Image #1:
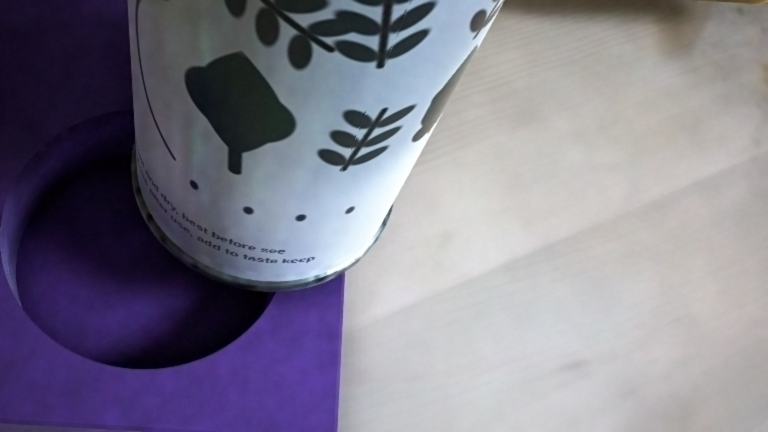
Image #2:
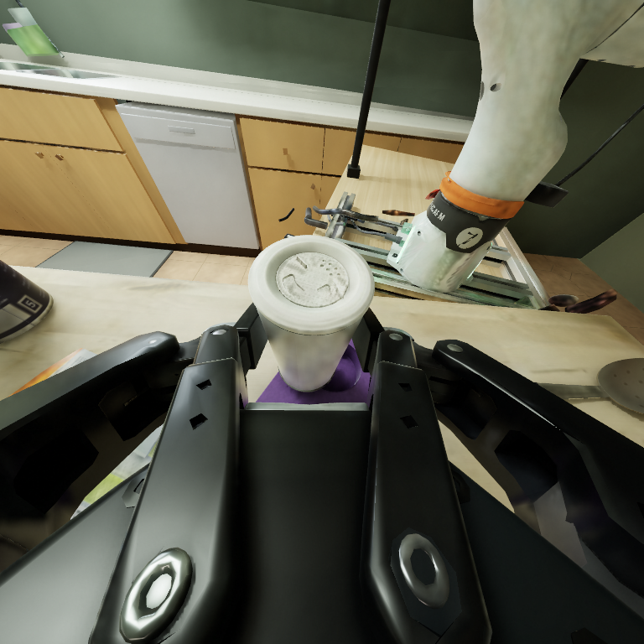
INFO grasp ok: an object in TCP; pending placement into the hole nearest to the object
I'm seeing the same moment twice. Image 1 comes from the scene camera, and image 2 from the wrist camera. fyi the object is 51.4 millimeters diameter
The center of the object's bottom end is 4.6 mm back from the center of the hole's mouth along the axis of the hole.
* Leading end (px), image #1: (268, 171)
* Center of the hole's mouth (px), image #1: (152, 230)
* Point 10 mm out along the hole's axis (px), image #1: (153, 212)
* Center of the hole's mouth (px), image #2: (333, 363)
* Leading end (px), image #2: (307, 361)
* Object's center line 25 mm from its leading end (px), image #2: (308, 351)
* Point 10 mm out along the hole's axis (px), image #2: (335, 358)
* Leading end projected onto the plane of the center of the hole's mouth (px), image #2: (307, 364)
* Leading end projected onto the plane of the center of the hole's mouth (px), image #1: (264, 180)
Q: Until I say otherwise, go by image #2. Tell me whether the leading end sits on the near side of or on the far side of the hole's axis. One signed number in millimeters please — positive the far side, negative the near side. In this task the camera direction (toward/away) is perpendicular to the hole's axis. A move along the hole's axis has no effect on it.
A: -7
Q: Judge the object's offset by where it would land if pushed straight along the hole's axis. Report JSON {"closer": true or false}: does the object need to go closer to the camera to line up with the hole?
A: {"closer": false}
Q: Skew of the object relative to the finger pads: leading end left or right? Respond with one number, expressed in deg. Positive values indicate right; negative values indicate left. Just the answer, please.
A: -1
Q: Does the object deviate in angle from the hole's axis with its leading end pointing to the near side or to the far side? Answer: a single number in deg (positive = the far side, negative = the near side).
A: 7
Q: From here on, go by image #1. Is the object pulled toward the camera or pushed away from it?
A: pushed
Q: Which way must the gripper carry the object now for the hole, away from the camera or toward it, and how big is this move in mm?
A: Toward the camera, 16 mm.
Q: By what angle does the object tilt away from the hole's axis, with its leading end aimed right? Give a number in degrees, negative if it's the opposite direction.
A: 3
